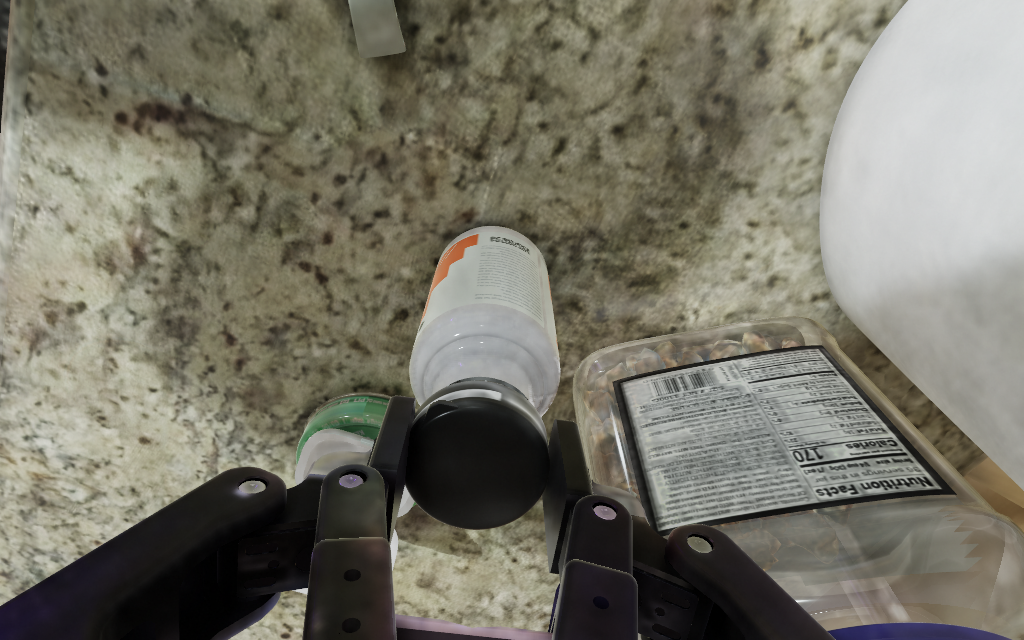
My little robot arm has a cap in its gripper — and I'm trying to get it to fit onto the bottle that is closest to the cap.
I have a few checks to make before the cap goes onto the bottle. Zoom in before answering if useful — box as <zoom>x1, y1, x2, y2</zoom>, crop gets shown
<zoom>370, 320, 590, 540</zoom>
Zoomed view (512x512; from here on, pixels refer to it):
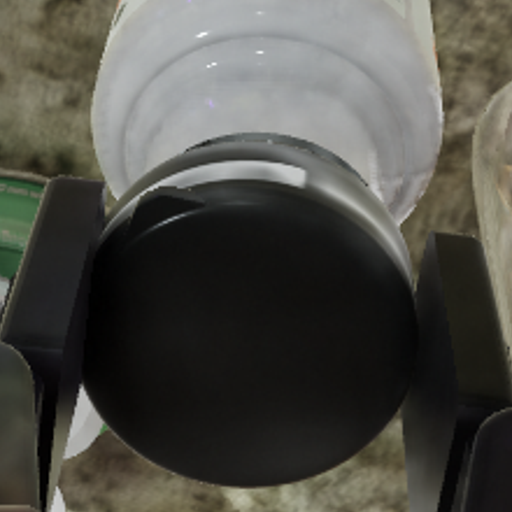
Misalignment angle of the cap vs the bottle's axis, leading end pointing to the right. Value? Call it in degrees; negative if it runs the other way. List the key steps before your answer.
Leading end at (251, 285)
10 mm back along its center line: (246, 330)
If it were straight, that would be at (246, 342)
The difference has a component of 1.2 px to the left
At about 8.52 px/mm, that's 1.2 / 8.52 = 0.1 mm
Its rear end leans asin(0.1 / 10) = 1° that way, so its leading end points to the right
Answer: 1
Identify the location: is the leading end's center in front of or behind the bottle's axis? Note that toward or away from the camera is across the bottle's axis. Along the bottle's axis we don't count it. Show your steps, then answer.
Leading end at (251, 285), bottle at (259, 235)
Gap along the axis ≈ 5.3 mm
Pushed straight on, it lands at (253, 257)
Its miss has a component of 21.9 px away from the viewer
Scale that way ≈ 6.18 px/mm
Offset = 21.9 / 6.18 = 3.5 mm
Answer: behind
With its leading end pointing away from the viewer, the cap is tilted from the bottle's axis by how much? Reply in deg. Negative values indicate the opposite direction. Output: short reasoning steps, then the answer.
Leading end at (251, 285)
10 mm back along its center line: (246, 330)
If it were straight, that would be at (246, 342)
The difference has a component of 10.4 px toward the viewer
At about 6.42 px/mm, that's 10.4 / 6.42 = 1.6 mm
Its rear end leans asin(1.6 / 10) = 9° that way, so its leading end points away from the viewer
Answer: 9
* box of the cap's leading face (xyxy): [90, 138, 412, 420]
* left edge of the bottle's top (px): (132, 226)
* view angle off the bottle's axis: 39°
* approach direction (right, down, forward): [0.00, -0.48, 0.88]
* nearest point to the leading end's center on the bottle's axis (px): (256, 263)
